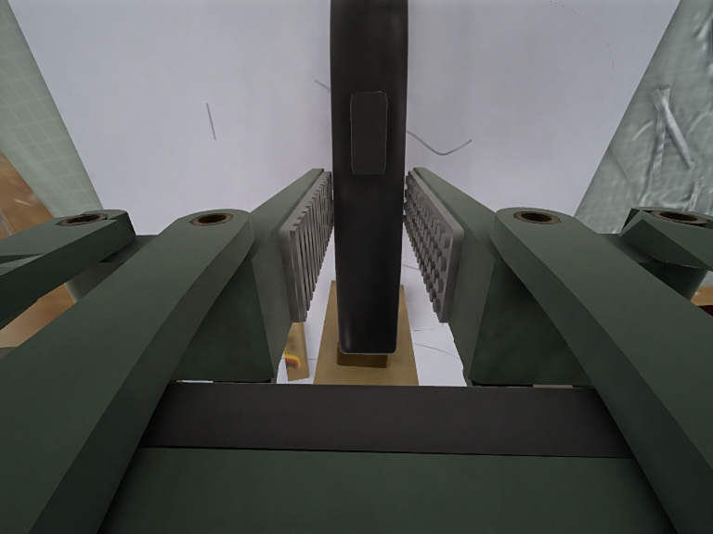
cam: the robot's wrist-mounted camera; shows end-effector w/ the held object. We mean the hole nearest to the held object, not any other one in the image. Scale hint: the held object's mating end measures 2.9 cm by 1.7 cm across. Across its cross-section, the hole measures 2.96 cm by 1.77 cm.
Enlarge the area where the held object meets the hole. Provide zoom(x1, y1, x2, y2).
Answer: zoom(200, 80, 510, 390)
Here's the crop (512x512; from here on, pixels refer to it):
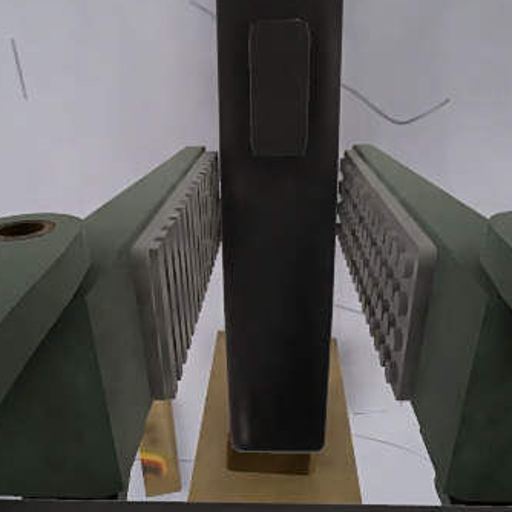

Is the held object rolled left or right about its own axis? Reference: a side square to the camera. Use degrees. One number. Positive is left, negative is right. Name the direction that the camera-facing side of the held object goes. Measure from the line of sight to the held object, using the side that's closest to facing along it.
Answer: -1

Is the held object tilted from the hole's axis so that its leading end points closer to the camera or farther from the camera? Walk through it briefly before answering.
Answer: If it were straight, the held object would be seen about 42° from end-on
It's seen about 49° from end-on
Its rear end leans 49 - 42 = 7° farther from the camera, so its leading end points closer to the camera
=> Closer

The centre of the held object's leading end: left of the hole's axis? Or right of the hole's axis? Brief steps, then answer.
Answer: Leading end at (277, 435), hole at (270, 451)
Gap along the axis ≈ 9.5 mm
Pushed straight in, it lands at (275, 455)
Its miss has a component of 5.7 px right
Scale that way ≈ 3.04 px/mm
Offset = 5.7 / 3.04 = 1.9 mm
=> Right

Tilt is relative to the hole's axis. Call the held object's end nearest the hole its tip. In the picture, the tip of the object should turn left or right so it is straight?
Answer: left

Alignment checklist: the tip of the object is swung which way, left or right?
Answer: right
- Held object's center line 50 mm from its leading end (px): (277, 293)
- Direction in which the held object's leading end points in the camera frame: [0.02, 0.89, 0.45]
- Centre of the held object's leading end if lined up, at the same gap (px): (272, 431)
